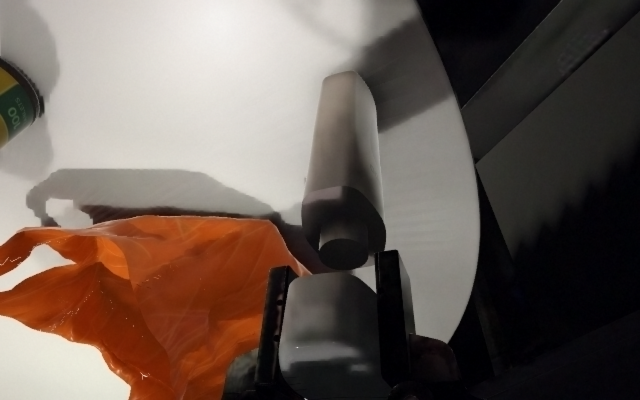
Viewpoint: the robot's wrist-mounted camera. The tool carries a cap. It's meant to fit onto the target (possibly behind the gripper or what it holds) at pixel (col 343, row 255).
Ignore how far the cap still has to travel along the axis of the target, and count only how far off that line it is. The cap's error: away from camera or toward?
Away from the camera.

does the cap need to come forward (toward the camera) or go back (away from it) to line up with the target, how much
forward, 2 mm
